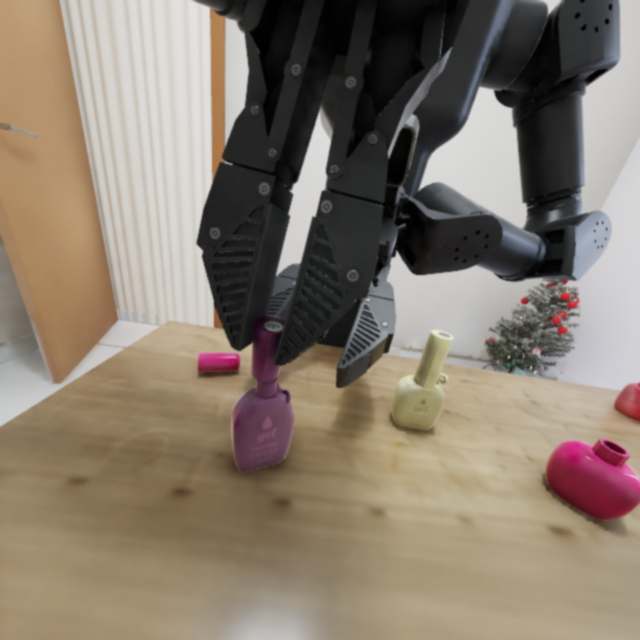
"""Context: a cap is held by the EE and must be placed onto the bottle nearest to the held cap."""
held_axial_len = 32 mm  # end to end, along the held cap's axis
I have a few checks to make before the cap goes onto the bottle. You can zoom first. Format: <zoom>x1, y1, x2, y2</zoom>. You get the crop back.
<zoom>210, 300, 320, 410</zoom>
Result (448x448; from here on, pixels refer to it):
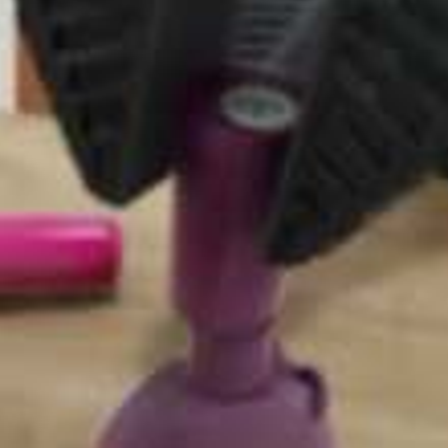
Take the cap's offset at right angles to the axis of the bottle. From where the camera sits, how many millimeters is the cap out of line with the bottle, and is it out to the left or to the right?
1.2 mm, to the left
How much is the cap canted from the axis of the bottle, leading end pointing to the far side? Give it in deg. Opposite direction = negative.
8
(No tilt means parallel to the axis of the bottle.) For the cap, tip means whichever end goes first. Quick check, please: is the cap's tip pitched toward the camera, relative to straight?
No
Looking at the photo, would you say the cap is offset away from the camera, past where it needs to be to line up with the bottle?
No
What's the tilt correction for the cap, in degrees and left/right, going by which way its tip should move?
3° right
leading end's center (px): [224, 293]
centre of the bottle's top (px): [231, 318]
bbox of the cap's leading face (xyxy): [165, 254, 281, 335]
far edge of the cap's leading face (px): [228, 255]
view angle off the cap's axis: 46°
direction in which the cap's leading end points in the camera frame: [-0.22, 0.84, 0.50]
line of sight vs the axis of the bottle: 54°
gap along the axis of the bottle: 5.6 mm
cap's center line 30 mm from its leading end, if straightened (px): [240, 89]
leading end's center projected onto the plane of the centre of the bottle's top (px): [221, 328]
